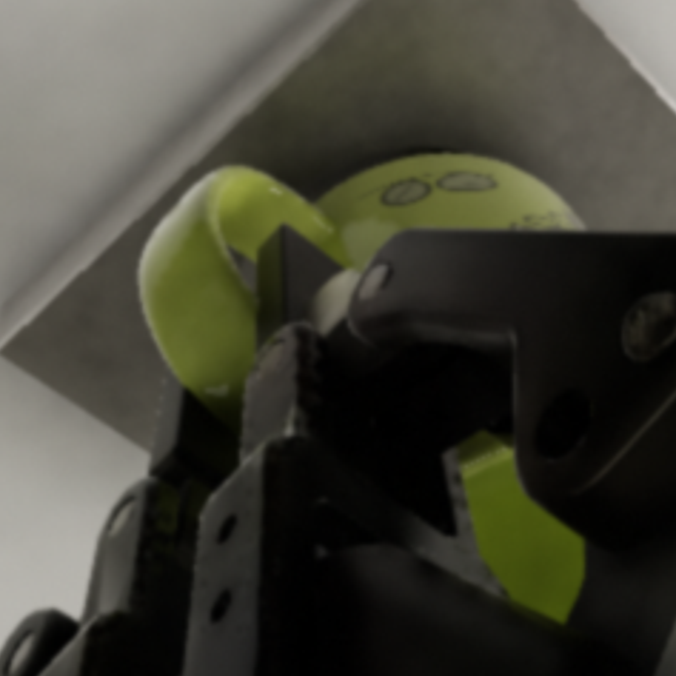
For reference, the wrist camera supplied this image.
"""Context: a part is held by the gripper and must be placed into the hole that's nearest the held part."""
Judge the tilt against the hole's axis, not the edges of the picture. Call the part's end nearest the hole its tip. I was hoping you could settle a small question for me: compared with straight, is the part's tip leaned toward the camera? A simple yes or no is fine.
No
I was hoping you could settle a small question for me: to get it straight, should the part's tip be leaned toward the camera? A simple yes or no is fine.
Yes
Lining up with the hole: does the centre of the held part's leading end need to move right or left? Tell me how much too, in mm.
Left, 5 mm
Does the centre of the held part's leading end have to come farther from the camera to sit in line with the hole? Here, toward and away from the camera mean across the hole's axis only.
Yes
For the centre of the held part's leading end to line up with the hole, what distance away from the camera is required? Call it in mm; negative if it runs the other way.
9
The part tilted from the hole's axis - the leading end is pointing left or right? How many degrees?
0°
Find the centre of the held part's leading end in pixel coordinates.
(429, 315)
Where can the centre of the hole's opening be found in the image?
(400, 296)
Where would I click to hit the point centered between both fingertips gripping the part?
(275, 310)
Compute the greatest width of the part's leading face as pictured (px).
354 px
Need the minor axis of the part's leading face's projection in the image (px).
300 px
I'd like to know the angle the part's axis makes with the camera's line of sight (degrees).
35°
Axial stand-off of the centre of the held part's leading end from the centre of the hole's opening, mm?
23 mm
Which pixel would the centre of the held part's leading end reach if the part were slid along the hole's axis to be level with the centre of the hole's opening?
(408, 263)
